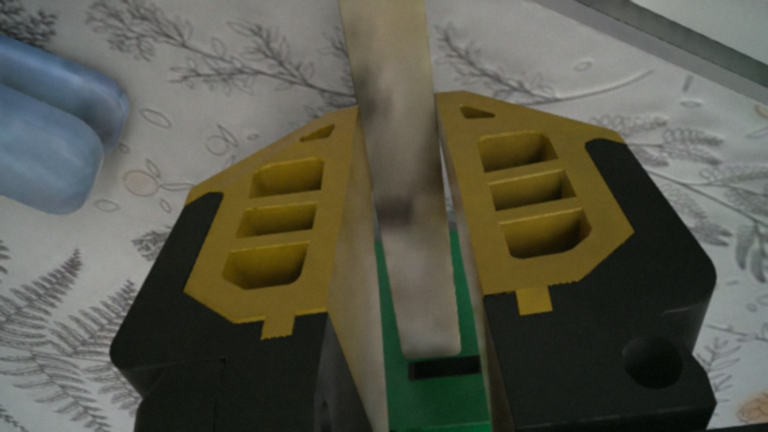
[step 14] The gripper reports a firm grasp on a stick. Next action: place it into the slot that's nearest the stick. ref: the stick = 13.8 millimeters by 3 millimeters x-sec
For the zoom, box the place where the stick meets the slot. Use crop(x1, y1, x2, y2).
crop(320, 180, 530, 390)
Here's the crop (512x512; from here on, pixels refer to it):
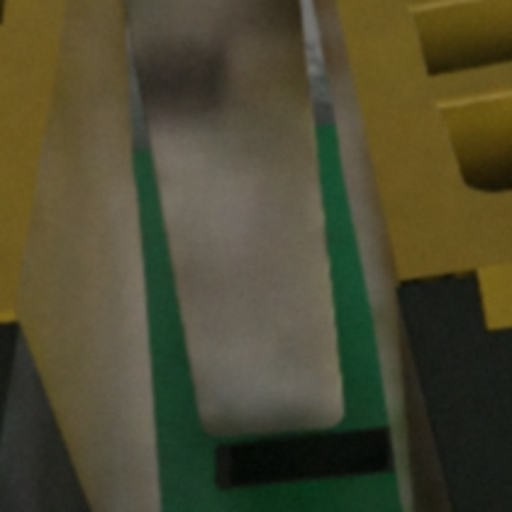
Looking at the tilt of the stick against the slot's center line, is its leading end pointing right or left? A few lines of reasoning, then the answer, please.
Leading end at x=273, y=422
30 mm back along its center line: x=242, y=207
If it were straight, that would be at x=215, y=208
The difference has a component of 26.4 px right
At about 11.49 px/mm, that's 26.4 / 11.49 = 2.3 mm
Its back end leans asin(2.3 / 30) = 4° that way, so its leading end points left
Final answer: left
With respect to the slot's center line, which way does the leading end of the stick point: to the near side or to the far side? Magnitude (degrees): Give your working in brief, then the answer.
If it were straight, the stick would be seen about 39° from end-on
It's seen about 38° from end-on
Its back end leans 39 - 38 = 1° to the near side, so its leading end points to the far side
Final answer: 1° to the far side
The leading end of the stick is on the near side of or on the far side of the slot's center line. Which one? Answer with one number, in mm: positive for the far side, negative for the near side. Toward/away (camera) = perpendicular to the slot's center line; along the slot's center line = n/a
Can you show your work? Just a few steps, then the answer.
Leading end at x=273, y=422, slot at x=307, y=457
Gap along the axis ≈ 3.6 mm
Pushed straight in, it lands at x=279, y=445
Its miss has a component of 19.3 px to the far side
Scale that way ≈ 8.16 px/mm
Offset = 19.3 / 8.16 = 2.4 mm
Final answer: 2.4
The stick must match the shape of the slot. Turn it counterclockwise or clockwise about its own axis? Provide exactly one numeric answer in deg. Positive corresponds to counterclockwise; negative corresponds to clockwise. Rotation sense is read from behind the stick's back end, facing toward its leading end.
-2
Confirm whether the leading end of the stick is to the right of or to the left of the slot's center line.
left
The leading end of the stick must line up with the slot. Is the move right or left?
right
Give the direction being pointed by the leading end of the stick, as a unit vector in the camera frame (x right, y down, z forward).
[0.13, 0.73, 0.67]
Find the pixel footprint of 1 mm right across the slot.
10.3
